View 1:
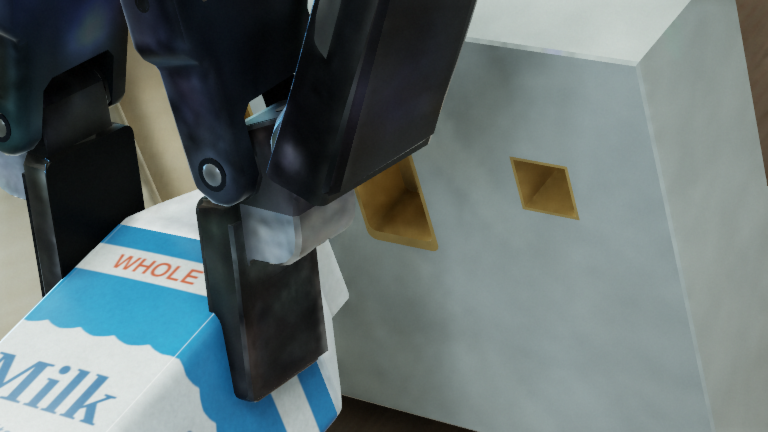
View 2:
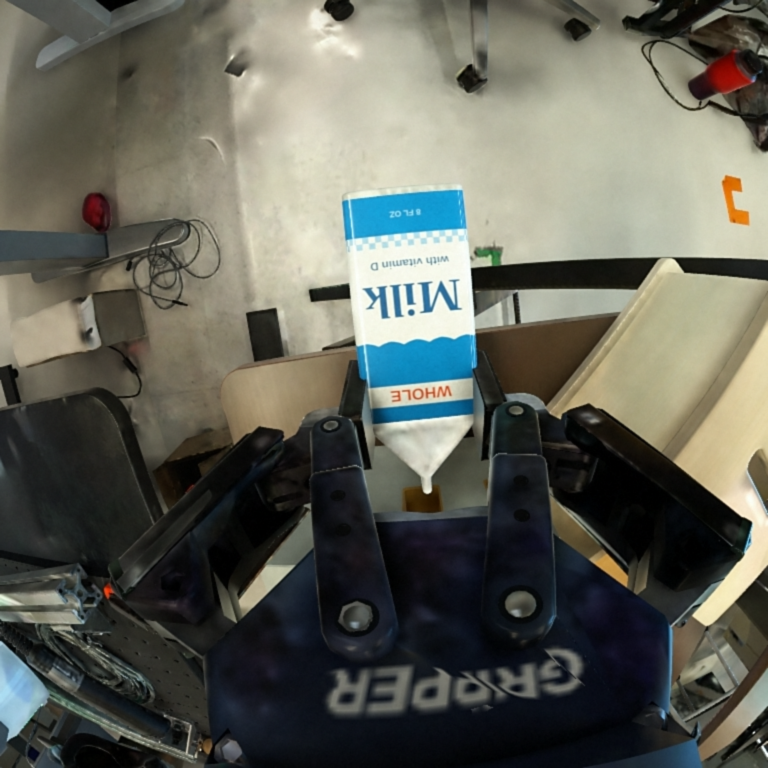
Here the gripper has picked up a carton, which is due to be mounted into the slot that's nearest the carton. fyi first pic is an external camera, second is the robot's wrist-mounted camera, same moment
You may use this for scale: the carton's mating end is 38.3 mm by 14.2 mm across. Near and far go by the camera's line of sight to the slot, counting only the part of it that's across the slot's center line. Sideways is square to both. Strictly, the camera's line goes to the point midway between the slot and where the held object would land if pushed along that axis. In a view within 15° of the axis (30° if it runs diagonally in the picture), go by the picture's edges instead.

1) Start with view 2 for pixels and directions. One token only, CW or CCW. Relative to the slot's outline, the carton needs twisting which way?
CW
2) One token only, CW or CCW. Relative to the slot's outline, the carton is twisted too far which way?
CCW
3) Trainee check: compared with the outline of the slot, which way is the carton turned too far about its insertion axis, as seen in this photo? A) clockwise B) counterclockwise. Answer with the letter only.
B
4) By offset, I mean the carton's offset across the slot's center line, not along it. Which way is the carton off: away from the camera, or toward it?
away
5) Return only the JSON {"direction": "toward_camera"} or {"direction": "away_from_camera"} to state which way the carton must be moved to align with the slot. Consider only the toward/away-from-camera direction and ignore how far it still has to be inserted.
{"direction": "toward_camera"}
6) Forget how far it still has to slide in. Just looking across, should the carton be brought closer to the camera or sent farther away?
closer
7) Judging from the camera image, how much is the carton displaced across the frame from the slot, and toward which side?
1.9 mm toward the right
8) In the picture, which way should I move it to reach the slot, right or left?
left
